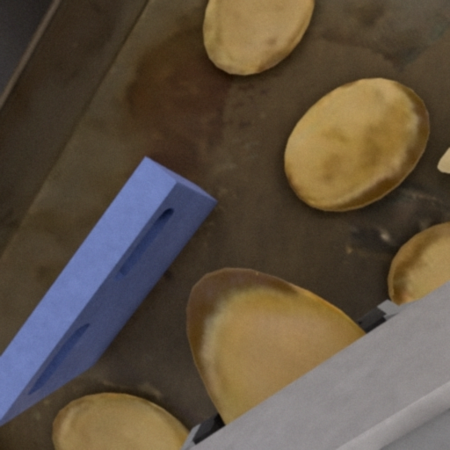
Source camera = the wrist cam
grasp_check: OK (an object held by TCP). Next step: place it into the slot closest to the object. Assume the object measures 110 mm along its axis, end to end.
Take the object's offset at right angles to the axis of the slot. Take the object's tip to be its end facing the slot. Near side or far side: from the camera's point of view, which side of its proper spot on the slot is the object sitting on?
Near side
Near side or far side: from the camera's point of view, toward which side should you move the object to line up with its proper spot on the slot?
Far side
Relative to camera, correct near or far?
Far
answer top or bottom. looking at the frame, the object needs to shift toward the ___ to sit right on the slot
bottom
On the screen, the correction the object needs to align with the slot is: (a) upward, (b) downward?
(b) downward
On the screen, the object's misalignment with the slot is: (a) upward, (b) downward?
(a) upward
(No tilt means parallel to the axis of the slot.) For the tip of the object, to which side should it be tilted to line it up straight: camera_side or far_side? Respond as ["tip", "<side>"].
["tip", "camera_side"]
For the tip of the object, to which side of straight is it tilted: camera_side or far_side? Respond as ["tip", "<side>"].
["tip", "far_side"]
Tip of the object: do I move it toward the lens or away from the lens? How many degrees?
Toward the lens, 2°
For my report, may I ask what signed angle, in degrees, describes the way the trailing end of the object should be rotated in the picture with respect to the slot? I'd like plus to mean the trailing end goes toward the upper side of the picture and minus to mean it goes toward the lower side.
+8°
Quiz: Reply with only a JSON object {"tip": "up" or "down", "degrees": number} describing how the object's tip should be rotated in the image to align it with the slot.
{"tip": "down", "degrees": 8}
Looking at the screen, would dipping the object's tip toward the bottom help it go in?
Yes
